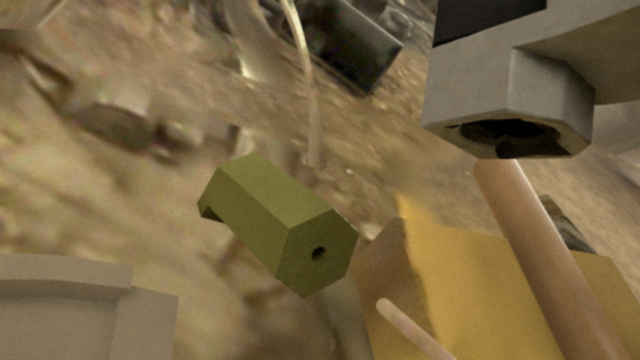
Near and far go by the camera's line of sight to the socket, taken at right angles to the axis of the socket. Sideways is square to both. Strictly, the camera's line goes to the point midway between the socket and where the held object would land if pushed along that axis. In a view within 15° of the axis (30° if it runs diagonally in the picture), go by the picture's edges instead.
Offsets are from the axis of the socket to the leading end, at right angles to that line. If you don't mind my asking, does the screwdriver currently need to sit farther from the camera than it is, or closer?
closer

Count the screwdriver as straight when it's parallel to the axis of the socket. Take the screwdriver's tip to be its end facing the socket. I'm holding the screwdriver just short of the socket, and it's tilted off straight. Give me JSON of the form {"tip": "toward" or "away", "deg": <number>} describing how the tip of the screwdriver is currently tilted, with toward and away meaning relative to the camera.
{"tip": "toward", "deg": 5}

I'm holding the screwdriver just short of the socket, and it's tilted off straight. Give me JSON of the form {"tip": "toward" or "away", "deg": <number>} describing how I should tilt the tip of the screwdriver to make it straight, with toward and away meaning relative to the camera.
{"tip": "away", "deg": 5}
